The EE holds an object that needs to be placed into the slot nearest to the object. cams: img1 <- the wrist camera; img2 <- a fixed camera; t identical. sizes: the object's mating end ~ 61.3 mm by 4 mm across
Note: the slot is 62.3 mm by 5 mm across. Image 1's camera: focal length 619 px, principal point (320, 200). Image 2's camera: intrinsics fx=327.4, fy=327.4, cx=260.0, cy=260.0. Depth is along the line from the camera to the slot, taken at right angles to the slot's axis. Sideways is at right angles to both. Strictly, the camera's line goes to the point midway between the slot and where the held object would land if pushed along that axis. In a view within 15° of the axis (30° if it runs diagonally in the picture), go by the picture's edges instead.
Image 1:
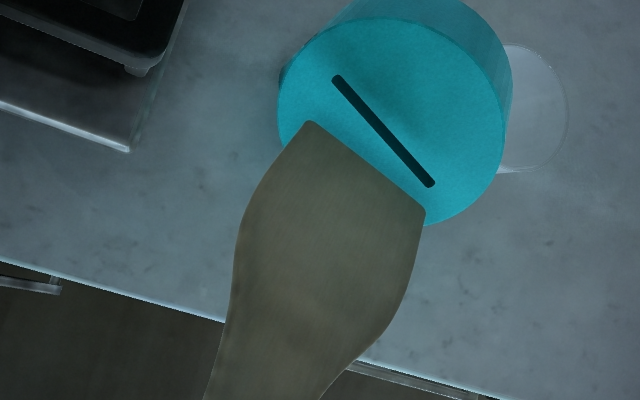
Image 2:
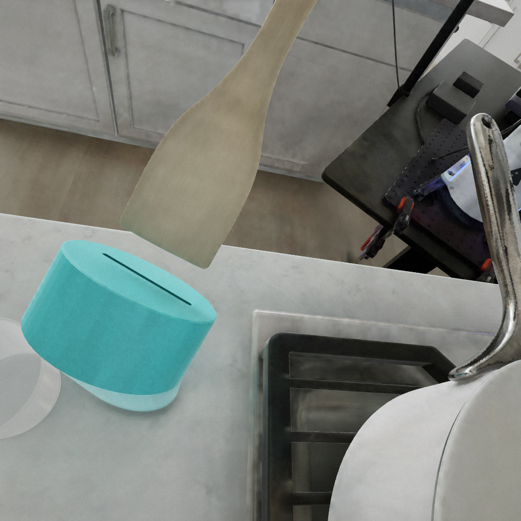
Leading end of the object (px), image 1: (368, 164)
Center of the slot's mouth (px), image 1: (384, 132)
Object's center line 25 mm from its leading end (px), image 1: (351, 198)
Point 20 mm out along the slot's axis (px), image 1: (372, 155)
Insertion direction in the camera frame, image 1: [0.31, -0.53, 0.79]
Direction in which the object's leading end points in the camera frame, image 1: [0.30, -0.54, 0.79]
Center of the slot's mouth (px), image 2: (147, 279)
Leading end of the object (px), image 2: (162, 249)
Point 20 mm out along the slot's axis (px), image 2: (163, 250)
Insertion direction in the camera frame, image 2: [-0.50, 0.87, 0.04]
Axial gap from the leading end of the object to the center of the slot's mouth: 19.8 mm
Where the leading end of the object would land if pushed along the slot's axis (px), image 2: (146, 276)
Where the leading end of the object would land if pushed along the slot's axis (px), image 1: (380, 142)
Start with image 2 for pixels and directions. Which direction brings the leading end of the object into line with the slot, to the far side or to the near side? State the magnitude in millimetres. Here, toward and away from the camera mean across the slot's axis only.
4.8 mm to the near side
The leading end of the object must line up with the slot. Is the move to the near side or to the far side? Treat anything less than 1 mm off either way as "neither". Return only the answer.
Near side
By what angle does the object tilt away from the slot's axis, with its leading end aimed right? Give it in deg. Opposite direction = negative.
+1.0
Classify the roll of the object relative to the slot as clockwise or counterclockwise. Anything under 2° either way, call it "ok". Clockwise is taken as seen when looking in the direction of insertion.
Counterclockwise
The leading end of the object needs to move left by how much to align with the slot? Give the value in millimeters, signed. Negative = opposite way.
-0.7
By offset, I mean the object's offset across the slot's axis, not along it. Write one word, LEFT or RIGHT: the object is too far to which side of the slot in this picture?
LEFT
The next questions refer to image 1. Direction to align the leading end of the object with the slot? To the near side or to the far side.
Near side
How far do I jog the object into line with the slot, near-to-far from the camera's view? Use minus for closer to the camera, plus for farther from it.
-4.8 mm
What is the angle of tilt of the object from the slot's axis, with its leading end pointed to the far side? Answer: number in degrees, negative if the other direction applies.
-0.1
